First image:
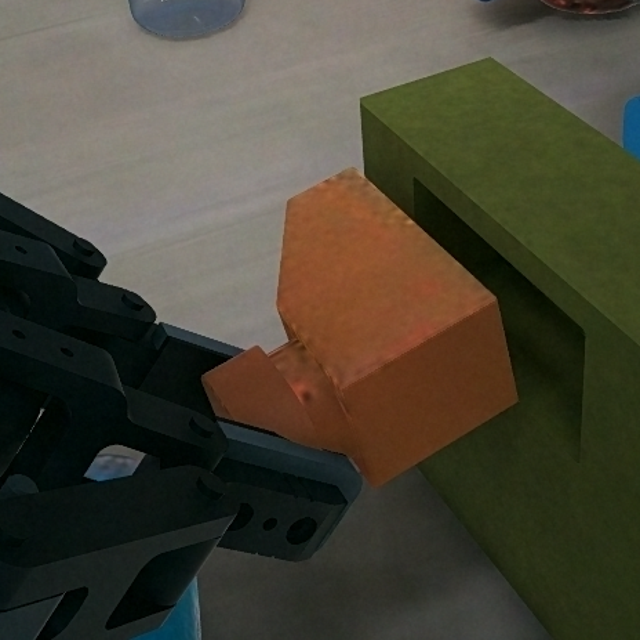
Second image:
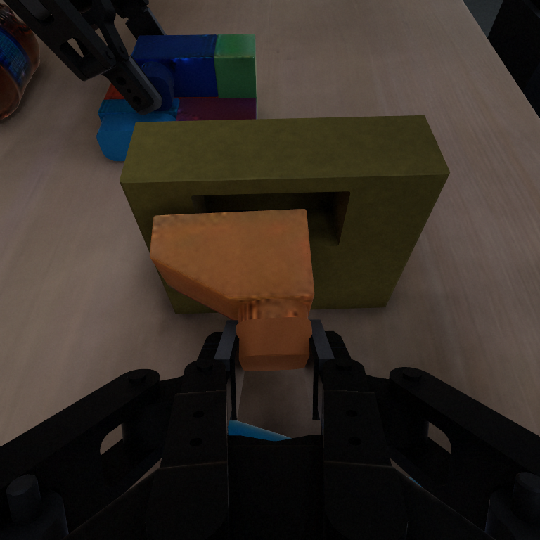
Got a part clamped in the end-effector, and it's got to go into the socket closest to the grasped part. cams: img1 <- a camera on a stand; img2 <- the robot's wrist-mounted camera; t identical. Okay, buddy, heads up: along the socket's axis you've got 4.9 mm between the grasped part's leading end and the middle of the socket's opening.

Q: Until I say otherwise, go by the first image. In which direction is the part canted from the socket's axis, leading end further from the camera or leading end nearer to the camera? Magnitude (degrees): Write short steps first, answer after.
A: If it were straight, the part would be seen about 67° from end-on
It's seen about 73° from end-on
Its back end leans 73 - 67 = 6° further from the camera, so its leading end points nearer to the camera
So: Nearer, 6°

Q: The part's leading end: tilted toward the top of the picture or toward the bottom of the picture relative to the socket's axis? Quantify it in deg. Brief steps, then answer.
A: Leading end at (432, 276)
50 mm back along its center line: (240, 385)
If it were straight, that would be at (231, 353)
The difference has a component of 33.4 px toward the bottom of the picture
At about 4.73 px/mm, that's 33.4 / 4.73 = 7.1 mm
Its back end leans asin(7.1 / 50) = 8° that way, so its leading end points toward the top of the picture
So: Up, 8°

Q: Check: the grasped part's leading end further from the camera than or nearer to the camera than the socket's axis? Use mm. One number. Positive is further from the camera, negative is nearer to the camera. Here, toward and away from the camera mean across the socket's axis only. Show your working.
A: The first image: leading end at (432, 276), socket at (491, 311)
The second image: leading end at (233, 231), socket at (271, 222)
Let g be the gap along the axis, d the offset away from the first image's camera, and s the offset downward in the first image
s ≈ -11.8 mm
In the first image it looks 9.2 mm out along the axis: 0.9 g + 0.43 d + 0.01 s = 9.2
In the second image it looks -16.4 mm across the axis (right is positive): -0.75 d + 0.66 s = -16.4
Solving: g = 4.9 mm, d = 11.5 mm
So: +11.5

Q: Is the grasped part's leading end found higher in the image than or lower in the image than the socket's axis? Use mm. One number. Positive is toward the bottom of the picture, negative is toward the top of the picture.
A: -11.8
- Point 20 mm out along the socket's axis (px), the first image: (412, 343)
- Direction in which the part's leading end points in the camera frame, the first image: [0.86, -0.44, 0.27]
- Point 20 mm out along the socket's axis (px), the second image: (272, 259)
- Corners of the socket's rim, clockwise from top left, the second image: (190, 195), (350, 191), (338, 245), (203, 249)
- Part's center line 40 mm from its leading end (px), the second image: (234, 320)
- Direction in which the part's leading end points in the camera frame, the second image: [-0.05, -0.91, 0.42]
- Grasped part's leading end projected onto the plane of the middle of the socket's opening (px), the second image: (233, 222)
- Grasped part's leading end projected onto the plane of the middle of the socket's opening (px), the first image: (450, 269)

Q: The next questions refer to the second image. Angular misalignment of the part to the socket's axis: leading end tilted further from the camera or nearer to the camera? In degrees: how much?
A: Nearer, 10°

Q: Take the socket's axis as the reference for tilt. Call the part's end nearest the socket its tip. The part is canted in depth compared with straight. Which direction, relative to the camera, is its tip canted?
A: Toward the camera
